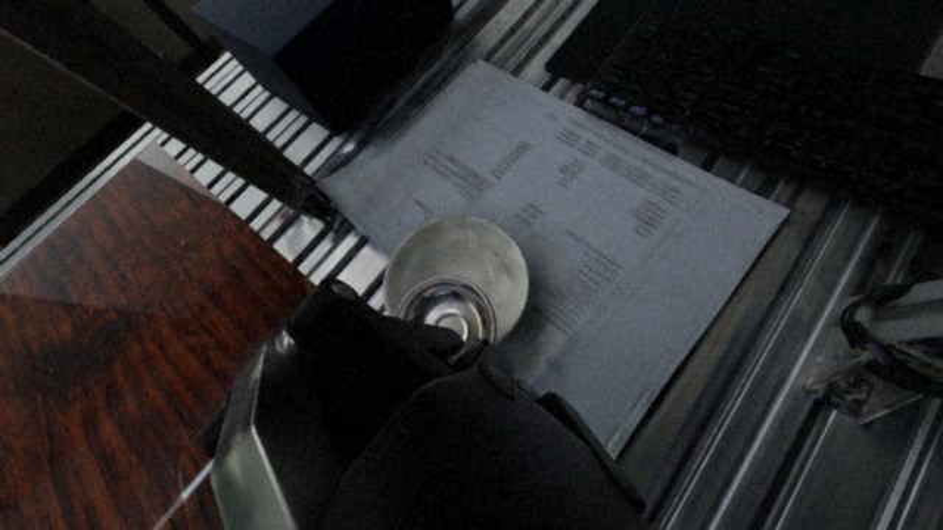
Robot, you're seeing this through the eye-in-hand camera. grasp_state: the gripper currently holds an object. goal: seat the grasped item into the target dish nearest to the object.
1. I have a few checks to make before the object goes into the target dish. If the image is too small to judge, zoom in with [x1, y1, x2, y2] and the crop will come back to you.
[200, 60, 670, 530]
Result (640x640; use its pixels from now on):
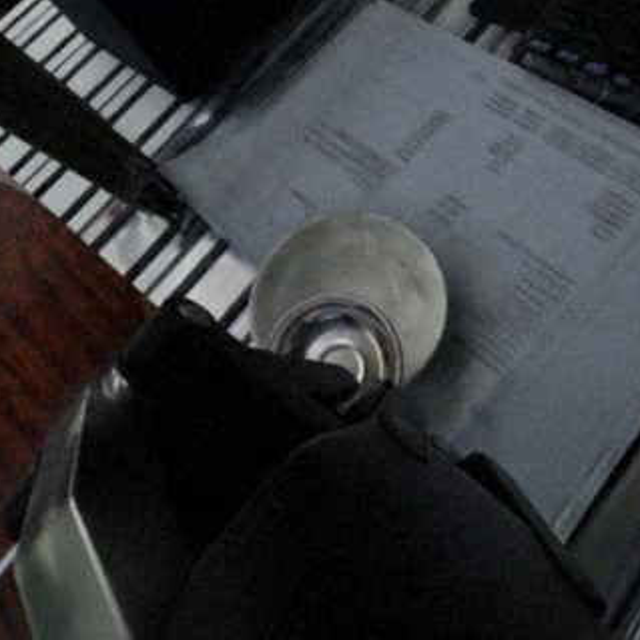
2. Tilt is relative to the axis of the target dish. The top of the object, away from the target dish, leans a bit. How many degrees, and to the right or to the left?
7° to the left
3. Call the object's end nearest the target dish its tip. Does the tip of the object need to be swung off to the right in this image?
No.
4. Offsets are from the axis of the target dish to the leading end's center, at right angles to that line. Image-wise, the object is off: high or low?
Low
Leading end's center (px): (340, 369)
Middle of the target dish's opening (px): (343, 300)
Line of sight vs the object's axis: 22°
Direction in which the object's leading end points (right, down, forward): [0.29, 0.32, 0.90]
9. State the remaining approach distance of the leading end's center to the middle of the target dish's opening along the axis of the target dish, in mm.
Can't tell exactly from this far: probably 0 to 13 mm. A closer look would settle it.
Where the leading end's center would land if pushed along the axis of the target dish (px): (342, 370)
